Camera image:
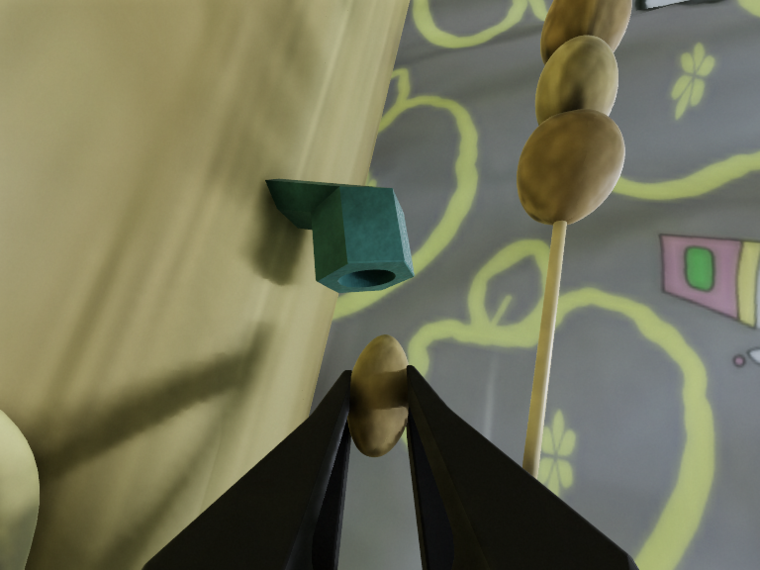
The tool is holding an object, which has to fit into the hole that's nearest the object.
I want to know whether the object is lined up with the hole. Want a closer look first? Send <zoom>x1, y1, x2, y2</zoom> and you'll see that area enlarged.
<zoom>240, 200, 520, 480</zoom>
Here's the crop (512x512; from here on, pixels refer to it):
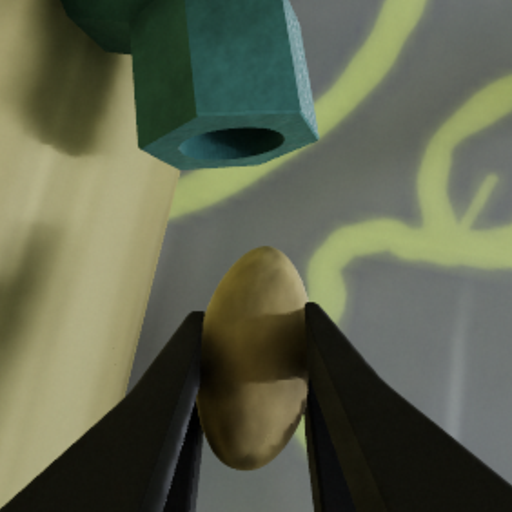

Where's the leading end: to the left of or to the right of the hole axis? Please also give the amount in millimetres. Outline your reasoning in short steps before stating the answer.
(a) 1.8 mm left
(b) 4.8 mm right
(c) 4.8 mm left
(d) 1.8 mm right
Leading end at [268, 247], hole at [233, 144]
Gap along the axis ≈ 22.9 mm
Pushed straight in, it lands at [254, 148]
Its miss has a component of 21.1 px to the right
Scale that way ≈ 4.42 px/mm
Offset = 21.1 / 4.42 = 4.8 mm
=> b

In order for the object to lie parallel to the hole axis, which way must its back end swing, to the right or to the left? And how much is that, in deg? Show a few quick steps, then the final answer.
Leading end at [268, 247]
30 mm back along its center line: [251, 396]
If it were straight, that would be at [288, 395]
The difference has a component of 36.5 px to the left
At about 5.09 px/mm, that's 36.5 / 5.09 = 7.2 mm
Its back end leans asin(7.2 / 30) = 14° that way, so its leading end points to the right
=> 14° right

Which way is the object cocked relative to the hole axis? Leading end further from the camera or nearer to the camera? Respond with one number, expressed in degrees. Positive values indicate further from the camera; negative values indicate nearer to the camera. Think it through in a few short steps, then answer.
If it were straight, the object would be seen about 83° from end-on
It's seen about 71° from end-on
Its back end leans 83 - 71 = 12° nearer to the camera, so its leading end points further from the camera
=> 12

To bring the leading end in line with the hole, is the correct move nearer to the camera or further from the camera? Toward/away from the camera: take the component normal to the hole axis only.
nearer

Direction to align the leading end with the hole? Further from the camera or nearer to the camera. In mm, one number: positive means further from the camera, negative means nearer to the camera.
-4.9
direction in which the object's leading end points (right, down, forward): [0.12, -0.87, 0.48]
